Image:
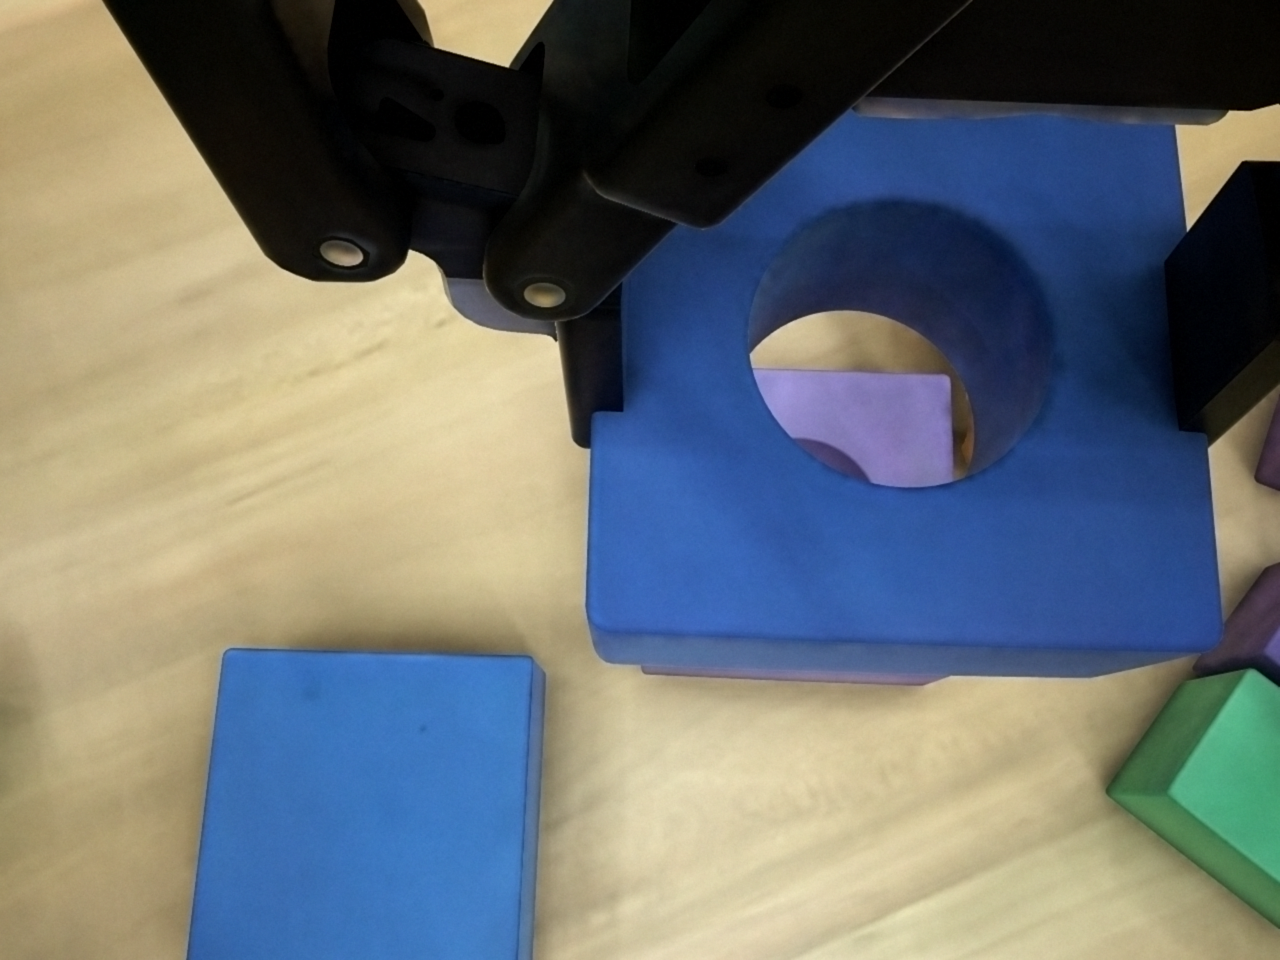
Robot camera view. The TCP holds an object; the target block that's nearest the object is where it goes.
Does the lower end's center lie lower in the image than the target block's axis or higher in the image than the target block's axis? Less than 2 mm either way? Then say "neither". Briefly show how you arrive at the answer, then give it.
Lower end at (846, 427), target block at (800, 513)
Gap along the axis ≈ 104.7 mm
Pushed straight on, it lands at (775, 559)
Its miss has a component of 45.9 px toward the bottom of the picture
Scale that way ≈ 4.03 px/mm
Offset = 45.9 / 4.03 = 11.4 mm
Answer: Lower
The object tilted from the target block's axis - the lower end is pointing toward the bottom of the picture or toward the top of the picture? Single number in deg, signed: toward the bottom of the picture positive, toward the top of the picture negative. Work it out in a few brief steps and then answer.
Lower end at (846, 427)
30 mm back along its center line: (885, 359)
If it were straight, that would be at (883, 358)
The difference has a component of 1.2 px toward the bottom of the picture
At about 7.18 px/mm, that's 1.2 / 7.18 = 0.2 mm
Its top leans asin(0.2 / 30) = 0° that way
Answer: 0
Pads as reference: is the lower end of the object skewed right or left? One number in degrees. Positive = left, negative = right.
0
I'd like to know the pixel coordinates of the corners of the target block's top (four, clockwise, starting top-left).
(647, 363), (952, 371), (963, 674), (637, 664)
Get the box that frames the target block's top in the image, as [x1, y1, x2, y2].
[637, 363, 963, 674]
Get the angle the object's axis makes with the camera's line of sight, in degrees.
20°
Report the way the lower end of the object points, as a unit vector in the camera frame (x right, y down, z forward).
[0.00, 0.25, 0.97]
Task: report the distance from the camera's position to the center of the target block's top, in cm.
29.0 cm
